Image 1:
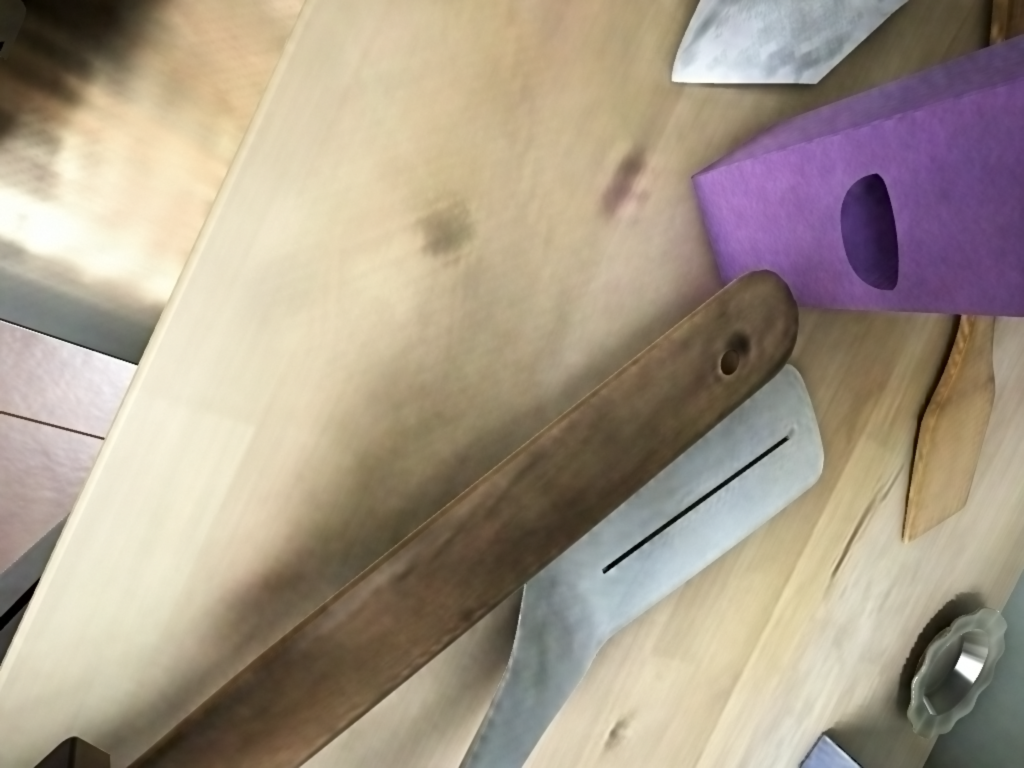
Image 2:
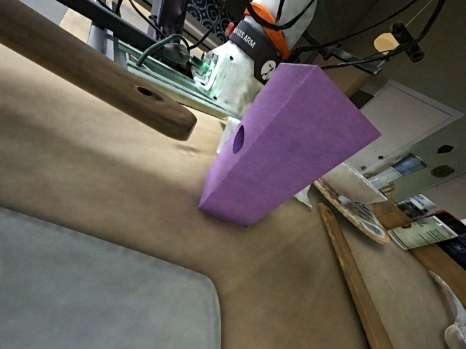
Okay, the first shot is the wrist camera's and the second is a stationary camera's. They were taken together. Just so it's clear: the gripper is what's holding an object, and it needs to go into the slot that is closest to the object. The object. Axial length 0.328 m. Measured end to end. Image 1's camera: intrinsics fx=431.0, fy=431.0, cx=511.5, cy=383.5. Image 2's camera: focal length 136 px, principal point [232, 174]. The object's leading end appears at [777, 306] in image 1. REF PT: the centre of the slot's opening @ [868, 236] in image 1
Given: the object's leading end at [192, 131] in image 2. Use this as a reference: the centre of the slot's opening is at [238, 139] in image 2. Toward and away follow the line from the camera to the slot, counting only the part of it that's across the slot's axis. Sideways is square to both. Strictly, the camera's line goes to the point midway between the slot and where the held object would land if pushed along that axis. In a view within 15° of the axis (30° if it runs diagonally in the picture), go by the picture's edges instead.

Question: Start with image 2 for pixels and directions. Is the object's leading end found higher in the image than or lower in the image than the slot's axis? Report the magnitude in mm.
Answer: lower, 9.1 mm
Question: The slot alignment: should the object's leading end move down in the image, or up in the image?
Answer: up
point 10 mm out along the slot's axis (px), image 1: [841, 256]
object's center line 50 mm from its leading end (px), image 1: [632, 421]
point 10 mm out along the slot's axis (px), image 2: [223, 130]
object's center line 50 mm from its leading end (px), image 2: [75, 61]
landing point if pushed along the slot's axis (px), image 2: [230, 153]
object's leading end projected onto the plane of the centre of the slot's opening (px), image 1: [839, 258]
